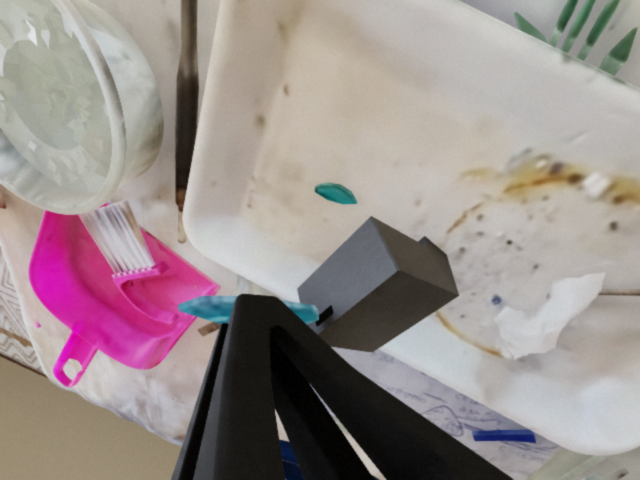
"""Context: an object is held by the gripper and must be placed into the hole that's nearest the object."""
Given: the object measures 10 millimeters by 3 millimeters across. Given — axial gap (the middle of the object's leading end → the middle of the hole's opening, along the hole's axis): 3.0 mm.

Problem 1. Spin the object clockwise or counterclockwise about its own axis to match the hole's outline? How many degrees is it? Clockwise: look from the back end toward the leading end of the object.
Clockwise, 21°
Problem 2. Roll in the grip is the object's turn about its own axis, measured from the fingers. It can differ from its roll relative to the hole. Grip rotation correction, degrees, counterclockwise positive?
-12°
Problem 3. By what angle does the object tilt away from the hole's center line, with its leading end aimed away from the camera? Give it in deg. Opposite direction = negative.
1
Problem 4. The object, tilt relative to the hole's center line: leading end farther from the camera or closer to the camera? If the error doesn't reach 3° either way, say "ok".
ok
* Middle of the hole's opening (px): [323, 316]
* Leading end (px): [318, 315]
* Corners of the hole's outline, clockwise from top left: [314, 318], [331, 304], [333, 313], [316, 327]
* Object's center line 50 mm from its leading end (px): [183, 306]
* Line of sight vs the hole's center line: 50°
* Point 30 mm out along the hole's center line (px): [257, 301]
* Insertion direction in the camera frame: [0.76, 0.32, 0.56]
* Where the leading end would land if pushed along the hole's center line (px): [324, 317]
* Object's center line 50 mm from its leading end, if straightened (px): [187, 287]
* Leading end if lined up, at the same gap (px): [318, 314]
